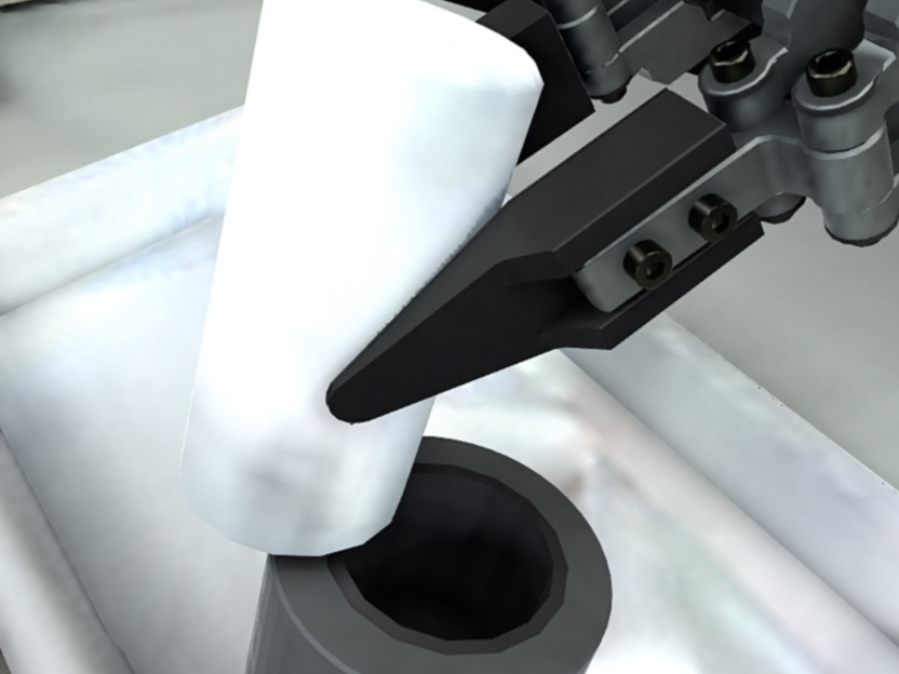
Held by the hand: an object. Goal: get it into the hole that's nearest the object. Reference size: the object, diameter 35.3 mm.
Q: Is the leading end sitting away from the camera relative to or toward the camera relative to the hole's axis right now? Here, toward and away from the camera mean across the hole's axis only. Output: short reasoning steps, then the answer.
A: Leading end at [292, 484], hole at [450, 548]
Gap along the axis ≈ 2.4 mm
Pushed straight in, it lands at [290, 494]
Its miss has a component of 16.3 px away from the camera
Scale that way ≈ 4.37 px/mm
Offset = 16.3 / 4.37 = 3.7 mm
=> Away
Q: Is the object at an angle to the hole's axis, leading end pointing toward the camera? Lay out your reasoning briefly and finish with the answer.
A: Leading end at [292, 484]
50 mm back along its center line: [362, 219]
If it were straight, that would be at [345, 220]
The difference has a component of 6.2 px away from the camera
At about 3.24 px/mm, that's 6.2 / 3.24 = 1.9 mm
Its rear end leans asin(1.9 / 50) = 2° that way, so its leading end points toward the camera
=> Yes
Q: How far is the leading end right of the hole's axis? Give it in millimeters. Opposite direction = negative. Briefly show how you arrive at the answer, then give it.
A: Leading end at [292, 484], hole at [450, 548]
Gap along the axis ≈ 2.4 mm
Pushed straight in, it lands at [290, 494]
Its miss has a component of 168.8 px left
Scale that way ≈ 5.99 px/mm
Offset = 168.8 / 5.99 = 28.2 mm
=> -28.2
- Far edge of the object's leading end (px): [317, 424]
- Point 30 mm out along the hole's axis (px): [497, 411]
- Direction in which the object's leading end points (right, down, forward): [-0.33, 0.83, 0.44]
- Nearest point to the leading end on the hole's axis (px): [454, 538]
